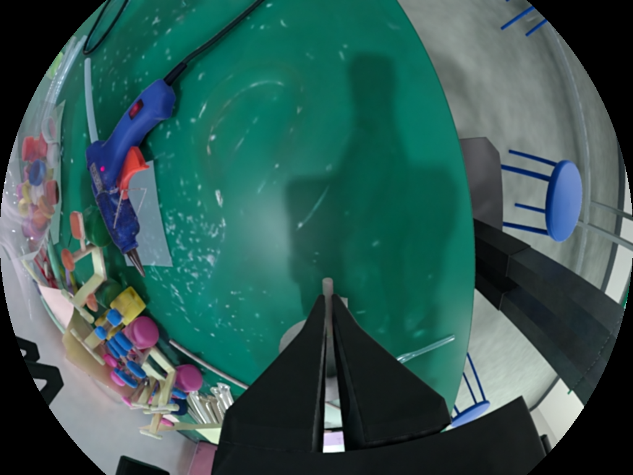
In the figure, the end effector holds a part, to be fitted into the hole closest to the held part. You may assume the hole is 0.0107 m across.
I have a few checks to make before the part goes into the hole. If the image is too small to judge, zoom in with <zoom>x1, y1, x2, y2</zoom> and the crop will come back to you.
<zoom>290, 290, 390, 390</zoom>
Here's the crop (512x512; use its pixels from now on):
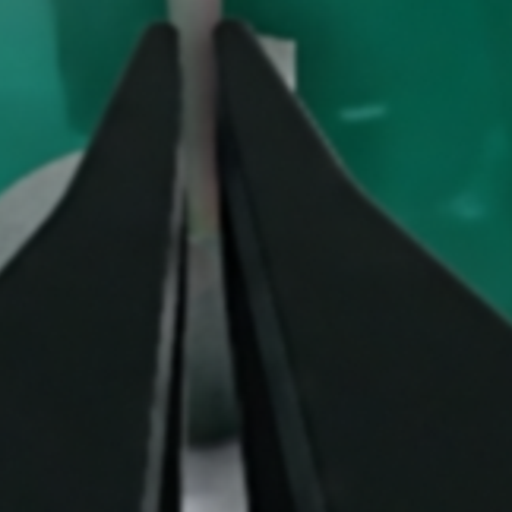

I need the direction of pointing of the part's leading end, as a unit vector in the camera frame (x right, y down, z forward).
[0.06, 0.91, 0.40]

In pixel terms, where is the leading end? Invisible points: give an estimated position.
(201, 223)

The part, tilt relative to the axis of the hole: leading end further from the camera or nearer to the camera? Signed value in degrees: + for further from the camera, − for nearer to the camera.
5

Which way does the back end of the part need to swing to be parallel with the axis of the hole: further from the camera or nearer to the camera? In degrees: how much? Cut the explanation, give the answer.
5° further

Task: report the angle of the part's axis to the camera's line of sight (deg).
41

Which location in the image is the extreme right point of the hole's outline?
(215, 266)

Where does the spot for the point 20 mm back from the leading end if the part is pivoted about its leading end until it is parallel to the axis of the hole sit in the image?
(192, 82)

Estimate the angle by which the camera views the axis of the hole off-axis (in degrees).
44

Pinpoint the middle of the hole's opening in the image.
(166, 270)

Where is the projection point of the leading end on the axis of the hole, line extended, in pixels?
(163, 240)

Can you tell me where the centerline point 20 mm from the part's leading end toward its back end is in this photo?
(197, 93)

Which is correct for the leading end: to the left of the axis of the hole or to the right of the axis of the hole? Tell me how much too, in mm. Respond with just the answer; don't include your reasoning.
4 mm right

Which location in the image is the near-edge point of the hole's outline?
(168, 305)

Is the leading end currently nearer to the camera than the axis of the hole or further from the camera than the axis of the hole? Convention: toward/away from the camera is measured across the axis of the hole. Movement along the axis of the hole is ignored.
further

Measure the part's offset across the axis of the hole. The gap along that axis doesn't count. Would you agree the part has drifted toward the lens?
No
